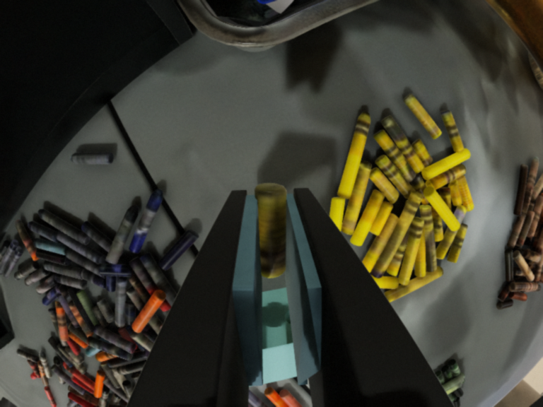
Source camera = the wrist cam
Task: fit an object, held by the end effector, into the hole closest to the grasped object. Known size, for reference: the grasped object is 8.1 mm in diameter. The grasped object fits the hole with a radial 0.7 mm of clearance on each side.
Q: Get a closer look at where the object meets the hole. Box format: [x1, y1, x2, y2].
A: [120, 140, 360, 380]
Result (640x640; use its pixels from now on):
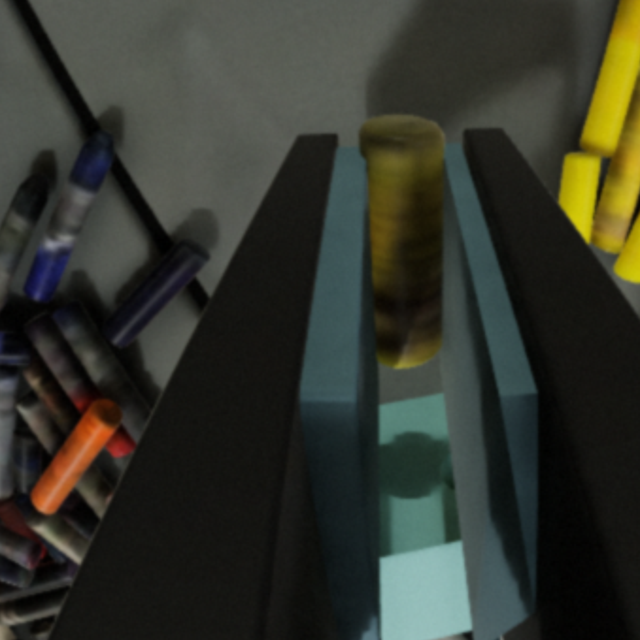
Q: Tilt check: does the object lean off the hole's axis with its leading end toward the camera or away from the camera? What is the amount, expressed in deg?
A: 1 deg toward
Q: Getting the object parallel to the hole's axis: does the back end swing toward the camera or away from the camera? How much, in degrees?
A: 1 deg toward
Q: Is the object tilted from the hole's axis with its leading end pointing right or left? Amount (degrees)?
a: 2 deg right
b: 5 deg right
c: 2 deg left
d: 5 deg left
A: c
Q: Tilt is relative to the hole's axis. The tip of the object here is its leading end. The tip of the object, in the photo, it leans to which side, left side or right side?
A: left
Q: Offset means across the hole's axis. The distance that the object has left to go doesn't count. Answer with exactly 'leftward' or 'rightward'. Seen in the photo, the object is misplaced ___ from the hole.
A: leftward
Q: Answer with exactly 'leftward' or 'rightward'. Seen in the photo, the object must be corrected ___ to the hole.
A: rightward
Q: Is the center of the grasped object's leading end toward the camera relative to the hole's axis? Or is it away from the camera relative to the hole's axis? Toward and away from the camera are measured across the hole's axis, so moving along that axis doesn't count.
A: toward
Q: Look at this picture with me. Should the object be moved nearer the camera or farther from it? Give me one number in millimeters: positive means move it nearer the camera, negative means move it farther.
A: -8 mm
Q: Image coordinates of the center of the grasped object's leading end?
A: (406, 354)
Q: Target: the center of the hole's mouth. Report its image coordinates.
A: (472, 470)
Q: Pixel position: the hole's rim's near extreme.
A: (474, 494)
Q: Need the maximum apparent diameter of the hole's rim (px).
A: 66
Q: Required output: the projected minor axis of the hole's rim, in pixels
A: 47
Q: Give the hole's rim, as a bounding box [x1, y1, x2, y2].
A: [439, 446, 505, 494]
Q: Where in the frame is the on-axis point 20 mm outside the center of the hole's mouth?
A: (474, 368)
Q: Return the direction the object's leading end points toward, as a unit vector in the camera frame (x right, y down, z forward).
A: [0.01, 0.92, 0.38]
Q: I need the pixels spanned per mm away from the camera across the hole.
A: 4.9
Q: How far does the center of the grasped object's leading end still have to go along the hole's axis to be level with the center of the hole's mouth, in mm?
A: 29 mm
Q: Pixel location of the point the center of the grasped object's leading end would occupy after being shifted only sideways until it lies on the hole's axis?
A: (475, 311)
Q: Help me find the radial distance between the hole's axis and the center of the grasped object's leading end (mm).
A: 11
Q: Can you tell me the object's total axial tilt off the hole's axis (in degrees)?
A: 2
